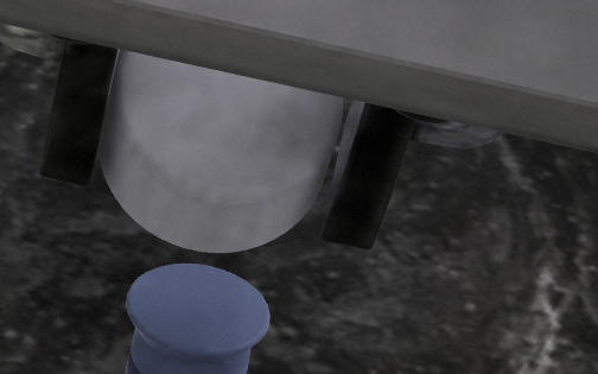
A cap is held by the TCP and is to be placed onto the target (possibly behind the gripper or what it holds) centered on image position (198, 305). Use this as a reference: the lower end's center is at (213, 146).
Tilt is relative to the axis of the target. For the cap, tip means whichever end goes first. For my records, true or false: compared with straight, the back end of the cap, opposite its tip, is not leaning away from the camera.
True
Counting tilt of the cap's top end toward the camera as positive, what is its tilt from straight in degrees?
30.9°
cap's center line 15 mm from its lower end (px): (226, 101)
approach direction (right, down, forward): [-0.16, 0.78, 0.61]
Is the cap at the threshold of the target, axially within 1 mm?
no
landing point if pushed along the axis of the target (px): (184, 303)
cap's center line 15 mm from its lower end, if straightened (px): (229, 56)
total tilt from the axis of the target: 31.0°
